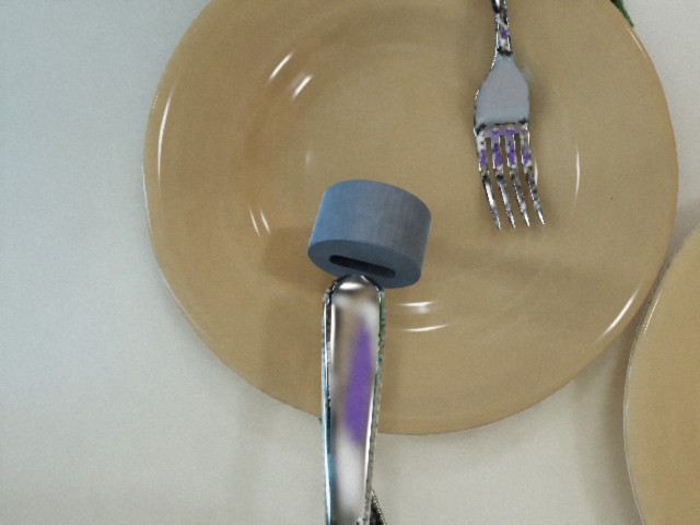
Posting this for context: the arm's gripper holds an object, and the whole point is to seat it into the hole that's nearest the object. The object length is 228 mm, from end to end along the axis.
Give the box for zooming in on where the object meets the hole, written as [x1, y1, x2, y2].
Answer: [110, 165, 470, 525]
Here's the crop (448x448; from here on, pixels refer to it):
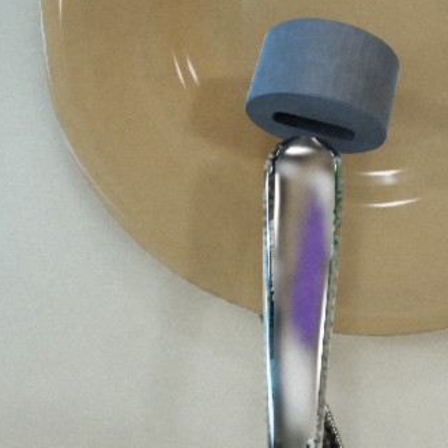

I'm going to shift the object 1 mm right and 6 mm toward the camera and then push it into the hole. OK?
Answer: Not yet. That move goes the wrong way. Swing the object's back end 11.1° left and 3.1° toward the camera, pivoting on its leading end. Shift the object 1 mm right and 6 mm away from the camera. Then push it straight in.

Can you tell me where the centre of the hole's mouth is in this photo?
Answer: (314, 126)

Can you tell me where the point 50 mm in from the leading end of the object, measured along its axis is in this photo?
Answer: (296, 362)

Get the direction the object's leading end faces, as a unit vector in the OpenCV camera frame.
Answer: [0.04, -0.95, 0.31]

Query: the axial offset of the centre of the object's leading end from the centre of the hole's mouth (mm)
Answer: 6 mm

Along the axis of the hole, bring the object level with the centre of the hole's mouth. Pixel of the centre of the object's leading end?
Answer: (311, 116)

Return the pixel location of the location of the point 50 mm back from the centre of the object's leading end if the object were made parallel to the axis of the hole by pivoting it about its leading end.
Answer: (252, 356)

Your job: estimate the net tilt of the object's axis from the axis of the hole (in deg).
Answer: 11.5°
